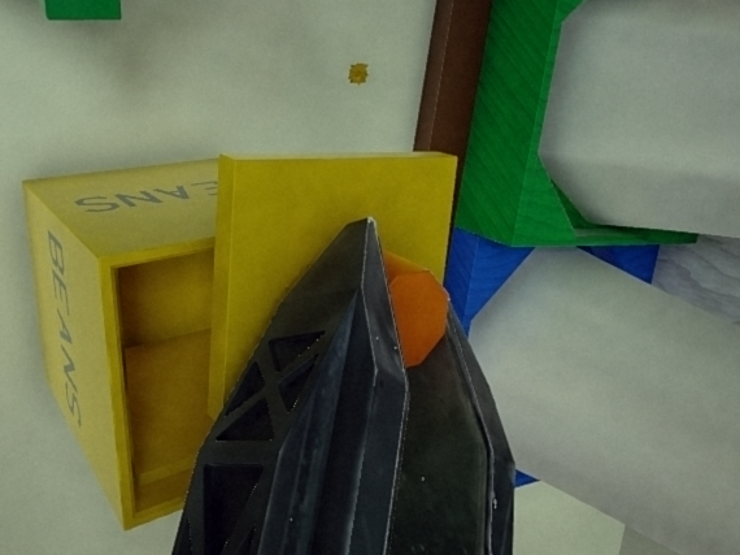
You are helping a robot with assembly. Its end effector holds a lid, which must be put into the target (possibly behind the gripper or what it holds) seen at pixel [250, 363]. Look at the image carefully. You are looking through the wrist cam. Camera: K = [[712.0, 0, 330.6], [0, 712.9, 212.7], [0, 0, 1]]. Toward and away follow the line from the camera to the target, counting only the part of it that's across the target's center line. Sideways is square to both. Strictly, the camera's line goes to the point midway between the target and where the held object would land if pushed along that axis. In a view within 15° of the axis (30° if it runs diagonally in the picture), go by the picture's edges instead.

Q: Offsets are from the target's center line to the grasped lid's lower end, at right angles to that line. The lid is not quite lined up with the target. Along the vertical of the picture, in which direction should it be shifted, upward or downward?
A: Downward
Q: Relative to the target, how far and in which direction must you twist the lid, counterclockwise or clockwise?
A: Twist it 5° counterclockwise.
